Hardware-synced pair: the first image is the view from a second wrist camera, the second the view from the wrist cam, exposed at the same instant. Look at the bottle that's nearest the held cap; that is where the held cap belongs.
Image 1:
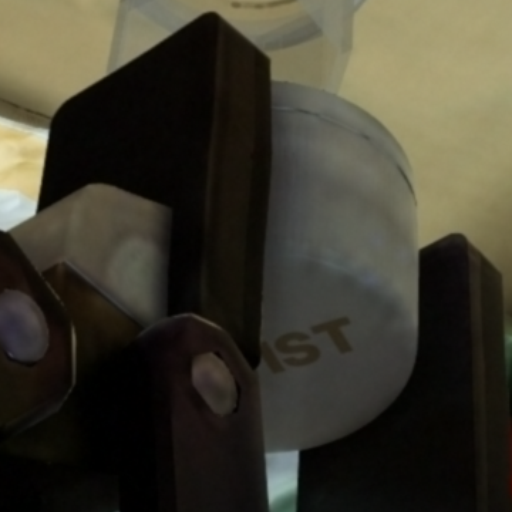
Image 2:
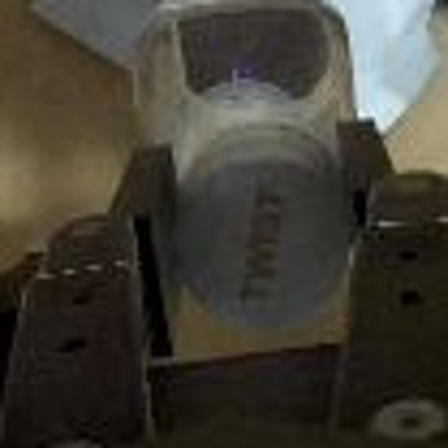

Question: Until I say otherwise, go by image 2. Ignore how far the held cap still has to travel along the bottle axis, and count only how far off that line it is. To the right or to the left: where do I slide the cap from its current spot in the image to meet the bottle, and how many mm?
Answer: To the left, 4.9 mm

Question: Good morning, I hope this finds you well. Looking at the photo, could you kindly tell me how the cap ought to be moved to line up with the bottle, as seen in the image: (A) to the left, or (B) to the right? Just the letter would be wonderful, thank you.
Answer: A

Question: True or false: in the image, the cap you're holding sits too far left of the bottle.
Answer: False

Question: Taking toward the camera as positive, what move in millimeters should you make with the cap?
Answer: -2.3 mm

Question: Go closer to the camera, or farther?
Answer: Farther.

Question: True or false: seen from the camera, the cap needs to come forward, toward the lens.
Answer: False

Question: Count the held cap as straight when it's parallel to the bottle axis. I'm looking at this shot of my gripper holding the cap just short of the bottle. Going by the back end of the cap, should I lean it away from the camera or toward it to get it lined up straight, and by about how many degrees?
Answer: Away from the camera, 4°
